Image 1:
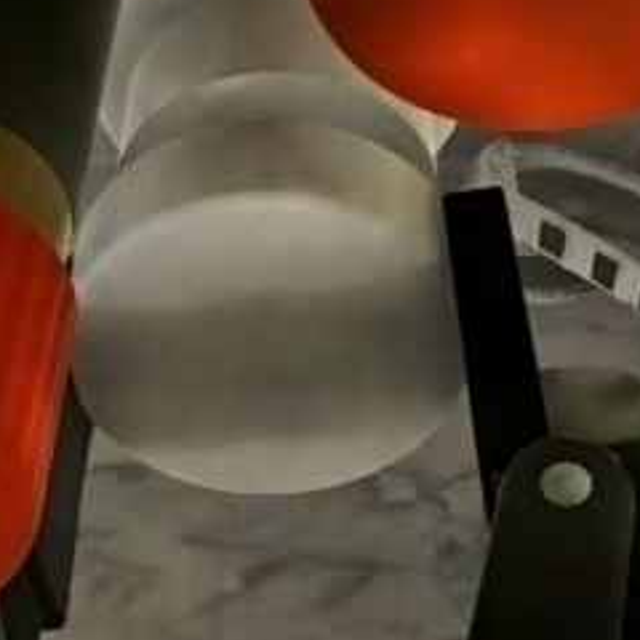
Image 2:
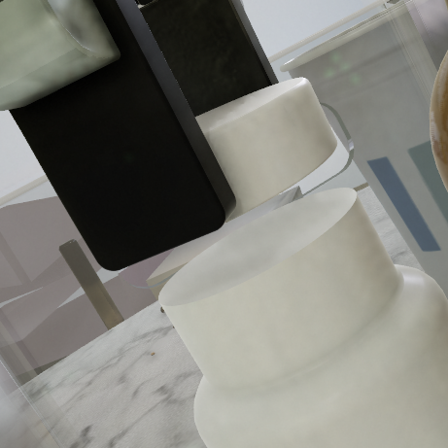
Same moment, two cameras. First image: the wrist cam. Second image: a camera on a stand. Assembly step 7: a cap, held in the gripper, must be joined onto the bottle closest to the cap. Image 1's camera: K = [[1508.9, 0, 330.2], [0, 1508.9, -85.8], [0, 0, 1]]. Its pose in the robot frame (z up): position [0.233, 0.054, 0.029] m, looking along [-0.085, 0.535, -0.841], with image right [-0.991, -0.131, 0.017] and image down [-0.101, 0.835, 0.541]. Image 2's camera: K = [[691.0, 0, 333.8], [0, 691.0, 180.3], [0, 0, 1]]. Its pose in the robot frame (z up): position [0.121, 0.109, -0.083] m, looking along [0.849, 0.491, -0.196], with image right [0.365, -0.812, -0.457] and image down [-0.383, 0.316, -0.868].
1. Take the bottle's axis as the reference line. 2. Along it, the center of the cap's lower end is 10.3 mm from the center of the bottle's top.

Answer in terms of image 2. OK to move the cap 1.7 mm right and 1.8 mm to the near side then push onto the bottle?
No. Swing the cap's back end 3° left and 2° to the far side, pivoting on its leading end. Then make that move, and push it straight on.
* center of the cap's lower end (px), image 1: x=270, y=273
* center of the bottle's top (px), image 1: x=277, y=199
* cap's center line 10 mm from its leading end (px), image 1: x=269, y=333
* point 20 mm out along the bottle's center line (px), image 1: x=274, y=321
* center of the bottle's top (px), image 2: x=257, y=241
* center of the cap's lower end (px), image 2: x=221, y=196
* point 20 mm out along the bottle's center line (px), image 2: x=204, y=145
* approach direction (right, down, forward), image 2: [0.46, 0.87, 0.20]
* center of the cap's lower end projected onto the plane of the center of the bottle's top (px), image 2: x=248, y=243
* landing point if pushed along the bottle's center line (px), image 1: x=271, y=213
